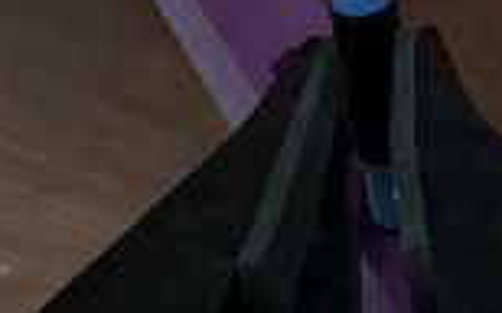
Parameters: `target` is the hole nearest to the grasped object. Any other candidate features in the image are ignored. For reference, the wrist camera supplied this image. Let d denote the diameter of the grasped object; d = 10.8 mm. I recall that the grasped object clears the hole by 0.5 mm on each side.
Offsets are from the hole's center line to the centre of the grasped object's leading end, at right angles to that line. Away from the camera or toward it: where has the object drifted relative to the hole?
Toward it
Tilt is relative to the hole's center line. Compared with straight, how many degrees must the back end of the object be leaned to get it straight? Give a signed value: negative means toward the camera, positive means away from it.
-9°
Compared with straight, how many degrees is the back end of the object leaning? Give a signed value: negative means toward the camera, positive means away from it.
+9°
